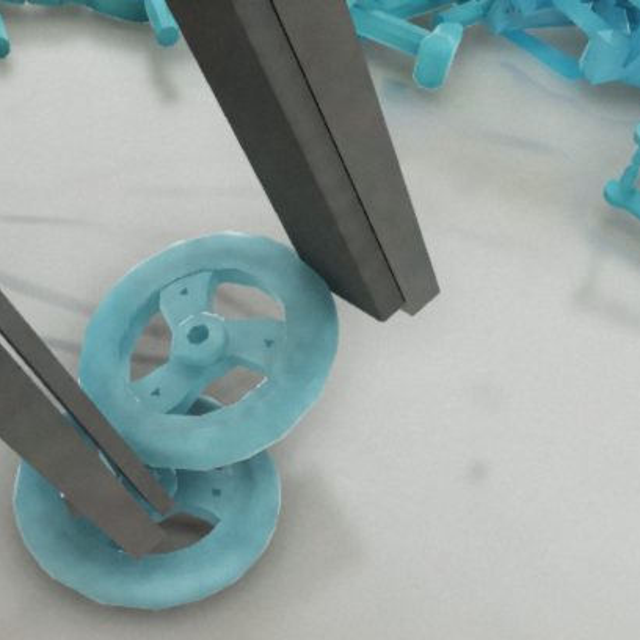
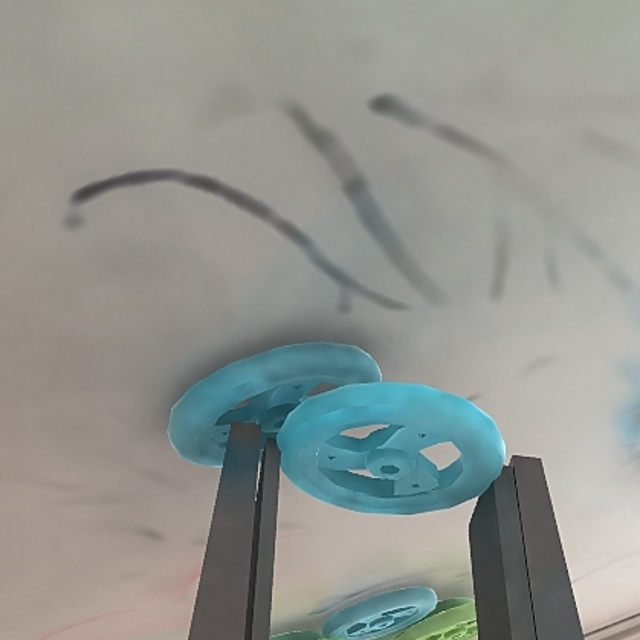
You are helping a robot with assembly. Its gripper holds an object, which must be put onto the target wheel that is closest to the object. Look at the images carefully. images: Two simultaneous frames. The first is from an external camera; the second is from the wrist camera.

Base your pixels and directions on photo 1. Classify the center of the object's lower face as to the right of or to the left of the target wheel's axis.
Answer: right
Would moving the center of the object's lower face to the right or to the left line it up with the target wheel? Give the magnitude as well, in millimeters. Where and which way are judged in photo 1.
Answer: left, 7 mm
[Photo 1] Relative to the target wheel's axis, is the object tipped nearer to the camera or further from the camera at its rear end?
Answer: nearer
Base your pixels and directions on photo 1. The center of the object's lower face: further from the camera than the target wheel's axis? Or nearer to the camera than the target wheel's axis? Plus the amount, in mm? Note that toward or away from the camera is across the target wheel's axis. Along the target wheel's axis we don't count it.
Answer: further, 12 mm
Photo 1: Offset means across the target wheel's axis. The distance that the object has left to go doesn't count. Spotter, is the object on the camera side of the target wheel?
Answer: No
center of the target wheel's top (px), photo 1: [147, 477]
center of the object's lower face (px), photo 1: [212, 359]
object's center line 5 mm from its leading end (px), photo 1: [198, 334]
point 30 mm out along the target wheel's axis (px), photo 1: [142, 276]
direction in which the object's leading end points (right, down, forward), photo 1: [0.29, 0.43, 0.86]
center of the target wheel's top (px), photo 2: [281, 423]
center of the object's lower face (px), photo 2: [390, 437]
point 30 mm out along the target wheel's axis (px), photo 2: [347, 630]
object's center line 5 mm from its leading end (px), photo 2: [389, 469]
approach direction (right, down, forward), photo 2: [-0.31, -0.86, 0.40]
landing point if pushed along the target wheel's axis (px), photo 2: [373, 389]
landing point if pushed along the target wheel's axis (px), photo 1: [210, 402]
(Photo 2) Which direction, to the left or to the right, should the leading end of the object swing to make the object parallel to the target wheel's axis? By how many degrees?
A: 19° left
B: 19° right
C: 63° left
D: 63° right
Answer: A
